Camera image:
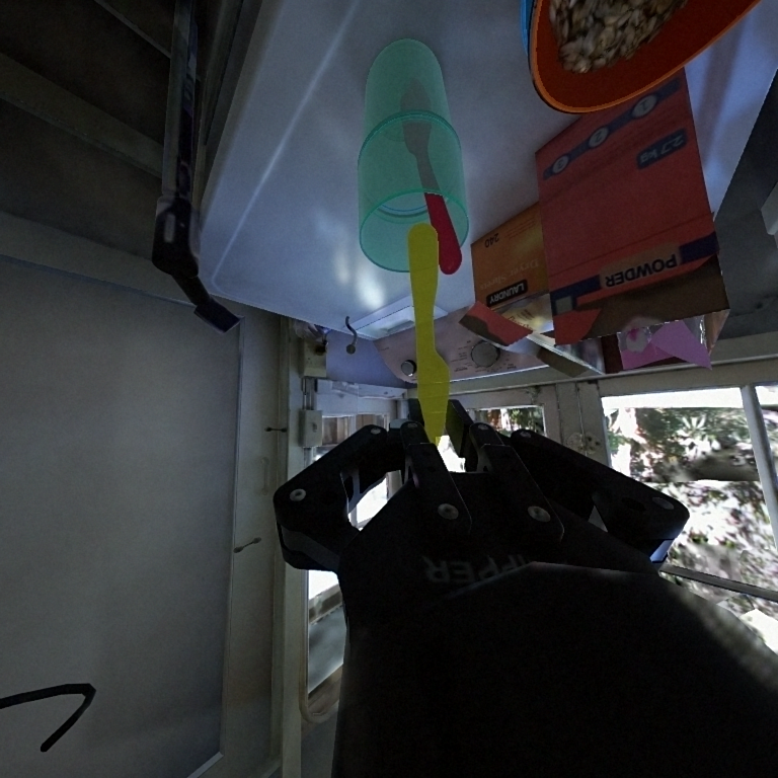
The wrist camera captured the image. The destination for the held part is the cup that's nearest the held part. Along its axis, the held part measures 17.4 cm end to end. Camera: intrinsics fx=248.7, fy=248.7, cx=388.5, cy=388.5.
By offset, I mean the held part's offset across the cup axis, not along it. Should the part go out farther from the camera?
Yes
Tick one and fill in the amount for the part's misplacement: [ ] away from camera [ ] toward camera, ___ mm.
Toward camera, 15.9 mm
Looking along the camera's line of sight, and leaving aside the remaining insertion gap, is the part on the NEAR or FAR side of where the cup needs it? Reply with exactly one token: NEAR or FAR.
NEAR
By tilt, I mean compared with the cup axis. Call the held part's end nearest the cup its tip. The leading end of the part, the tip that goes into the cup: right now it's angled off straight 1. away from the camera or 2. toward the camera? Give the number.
2
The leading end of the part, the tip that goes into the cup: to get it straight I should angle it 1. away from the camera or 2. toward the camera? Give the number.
1
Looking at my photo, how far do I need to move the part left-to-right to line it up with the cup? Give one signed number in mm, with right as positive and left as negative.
-7.1 mm
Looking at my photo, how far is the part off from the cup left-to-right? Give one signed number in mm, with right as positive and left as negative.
+7.1 mm
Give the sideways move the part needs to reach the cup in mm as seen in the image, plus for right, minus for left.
-7.1 mm
